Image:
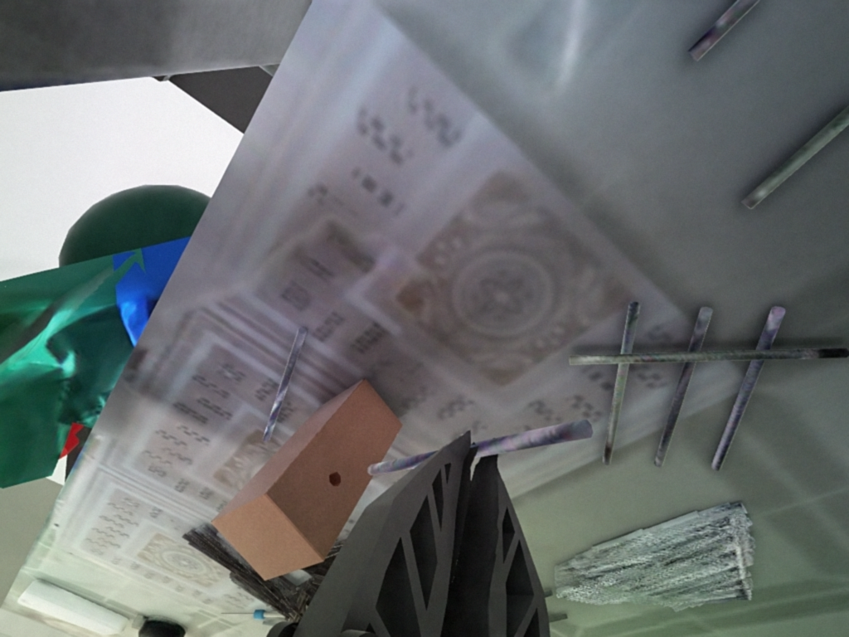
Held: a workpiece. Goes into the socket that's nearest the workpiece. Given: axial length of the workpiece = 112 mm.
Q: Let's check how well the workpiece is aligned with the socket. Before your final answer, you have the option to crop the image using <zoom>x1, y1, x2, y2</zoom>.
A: <zoom>320, 400, 460, 540</zoom>
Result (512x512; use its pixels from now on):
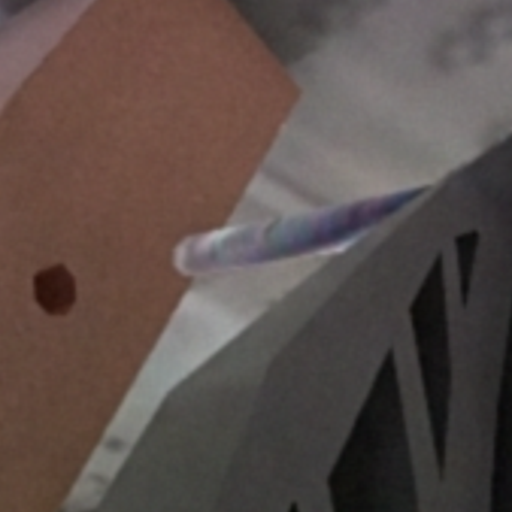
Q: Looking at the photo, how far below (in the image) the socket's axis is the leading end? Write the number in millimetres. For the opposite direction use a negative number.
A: 3.4
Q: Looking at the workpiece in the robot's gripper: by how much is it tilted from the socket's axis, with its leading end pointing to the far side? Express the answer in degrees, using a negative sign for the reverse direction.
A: 18
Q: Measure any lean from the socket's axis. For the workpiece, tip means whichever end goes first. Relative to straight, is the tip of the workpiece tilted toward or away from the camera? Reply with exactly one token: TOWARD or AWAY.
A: AWAY
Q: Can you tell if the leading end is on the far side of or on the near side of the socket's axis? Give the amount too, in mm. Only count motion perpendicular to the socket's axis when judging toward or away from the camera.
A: Far side, 2.8 mm
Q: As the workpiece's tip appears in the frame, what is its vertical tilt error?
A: Tip tilted up
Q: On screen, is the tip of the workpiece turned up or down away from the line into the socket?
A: up
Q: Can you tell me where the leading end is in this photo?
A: (190, 256)
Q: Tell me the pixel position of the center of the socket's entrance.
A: (55, 288)
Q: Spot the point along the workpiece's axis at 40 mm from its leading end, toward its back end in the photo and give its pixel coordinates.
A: (372, 221)
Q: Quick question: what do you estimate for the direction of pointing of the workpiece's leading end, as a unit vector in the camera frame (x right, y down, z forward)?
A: [-0.57, 0.37, 0.73]
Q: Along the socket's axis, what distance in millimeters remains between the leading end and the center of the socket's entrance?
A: 21.5 mm
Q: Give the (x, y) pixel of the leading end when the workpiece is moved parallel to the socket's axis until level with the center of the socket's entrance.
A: (79, 307)
